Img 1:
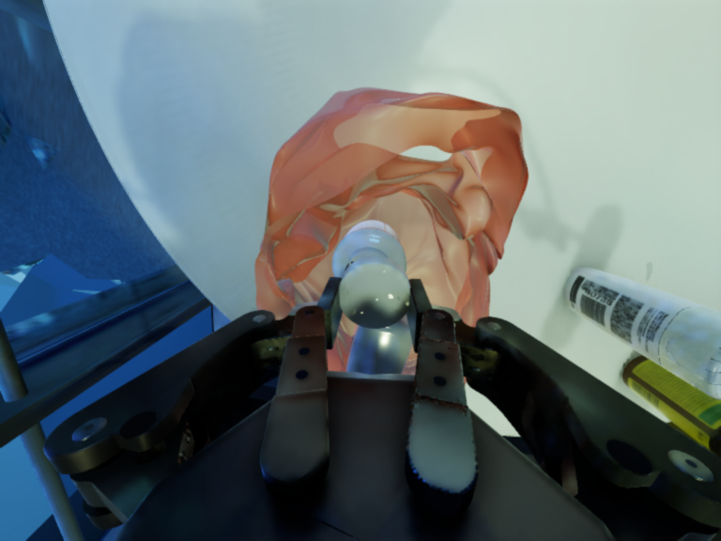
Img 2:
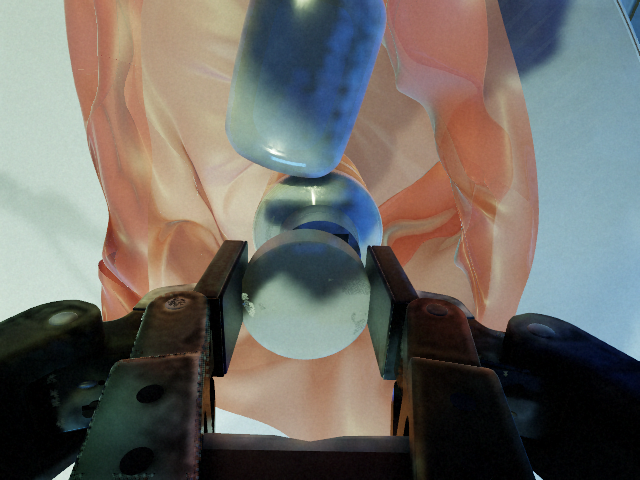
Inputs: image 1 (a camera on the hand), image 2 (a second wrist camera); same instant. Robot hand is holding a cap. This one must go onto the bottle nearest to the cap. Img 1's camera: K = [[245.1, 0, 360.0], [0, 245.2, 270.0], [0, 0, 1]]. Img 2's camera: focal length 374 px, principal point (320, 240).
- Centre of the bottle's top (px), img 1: (367, 276)
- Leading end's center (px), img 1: (374, 288)
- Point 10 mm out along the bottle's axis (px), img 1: (367, 282)
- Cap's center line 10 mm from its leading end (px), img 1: (374, 296)
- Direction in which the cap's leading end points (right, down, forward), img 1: [0.07, -0.35, 0.93]
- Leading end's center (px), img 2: (305, 287)
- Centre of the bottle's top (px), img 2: (319, 259)
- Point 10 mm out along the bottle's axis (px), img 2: (320, 272)
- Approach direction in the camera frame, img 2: [-0.03, -0.40, 0.92]
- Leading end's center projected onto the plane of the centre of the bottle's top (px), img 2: (306, 259)
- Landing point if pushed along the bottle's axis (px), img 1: (375, 277)
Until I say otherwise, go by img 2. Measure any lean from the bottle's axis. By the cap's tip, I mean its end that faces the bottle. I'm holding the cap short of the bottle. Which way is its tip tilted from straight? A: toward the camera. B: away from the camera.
B
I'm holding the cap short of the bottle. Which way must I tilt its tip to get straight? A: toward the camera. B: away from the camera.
A
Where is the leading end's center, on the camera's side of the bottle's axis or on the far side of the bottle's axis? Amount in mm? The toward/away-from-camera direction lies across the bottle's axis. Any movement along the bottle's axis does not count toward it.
Camera's side, 0.5 mm
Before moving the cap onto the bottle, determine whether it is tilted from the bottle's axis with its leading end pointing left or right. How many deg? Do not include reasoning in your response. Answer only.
0°
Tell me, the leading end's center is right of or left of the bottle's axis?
Left
